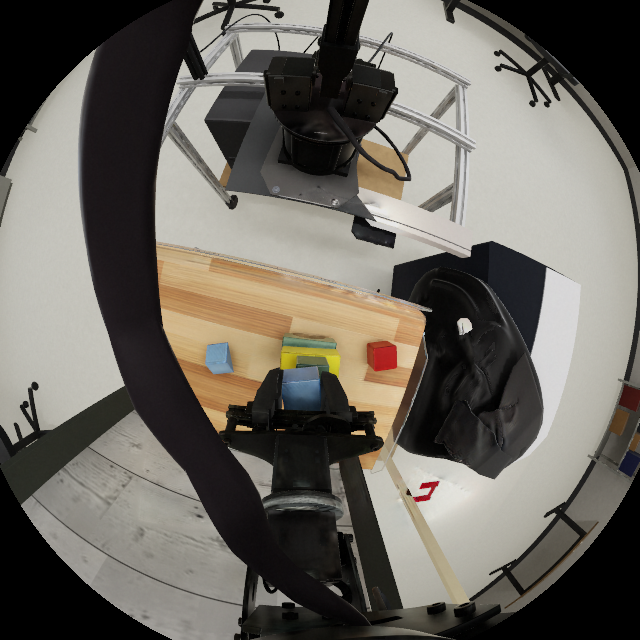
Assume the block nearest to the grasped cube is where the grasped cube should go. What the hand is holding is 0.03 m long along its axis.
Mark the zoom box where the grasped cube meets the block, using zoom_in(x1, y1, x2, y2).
zoom_in(240, 340, 340, 440)
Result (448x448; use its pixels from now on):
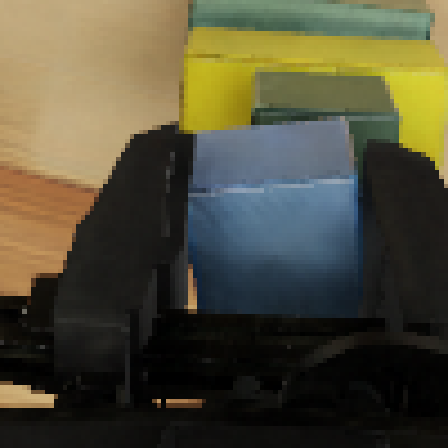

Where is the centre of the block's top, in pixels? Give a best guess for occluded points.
(322, 181)

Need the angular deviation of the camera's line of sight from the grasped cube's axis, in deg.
22

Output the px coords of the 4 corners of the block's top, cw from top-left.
(251, 106), (402, 114), (390, 252), (244, 245)

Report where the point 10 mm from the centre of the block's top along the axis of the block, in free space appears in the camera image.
(324, 200)

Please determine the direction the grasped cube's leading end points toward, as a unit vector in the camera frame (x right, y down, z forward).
[-0.08, -0.13, 0.99]

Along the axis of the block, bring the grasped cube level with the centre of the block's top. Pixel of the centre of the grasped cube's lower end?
(276, 182)

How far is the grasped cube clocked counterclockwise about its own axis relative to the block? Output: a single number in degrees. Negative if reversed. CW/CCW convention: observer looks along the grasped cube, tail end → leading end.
9

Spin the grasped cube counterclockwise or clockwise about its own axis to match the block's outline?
clockwise

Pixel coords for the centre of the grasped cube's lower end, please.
(276, 193)

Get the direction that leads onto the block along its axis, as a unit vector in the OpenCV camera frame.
[-0.08, -0.11, 0.99]

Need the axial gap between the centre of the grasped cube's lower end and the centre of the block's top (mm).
5.8

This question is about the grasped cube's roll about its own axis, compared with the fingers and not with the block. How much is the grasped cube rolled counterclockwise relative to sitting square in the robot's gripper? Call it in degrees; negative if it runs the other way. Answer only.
9
